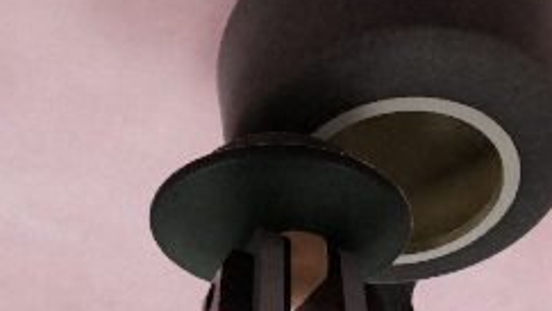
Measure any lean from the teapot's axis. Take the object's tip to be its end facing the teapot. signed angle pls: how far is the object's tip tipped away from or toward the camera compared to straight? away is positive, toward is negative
-9°
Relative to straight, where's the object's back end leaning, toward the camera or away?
It's leaning away from the camera.
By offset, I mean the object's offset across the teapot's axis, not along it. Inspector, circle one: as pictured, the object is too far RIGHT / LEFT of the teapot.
Left
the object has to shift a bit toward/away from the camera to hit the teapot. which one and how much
away, 9.1 mm
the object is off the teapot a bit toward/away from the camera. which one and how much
toward, 9.1 mm
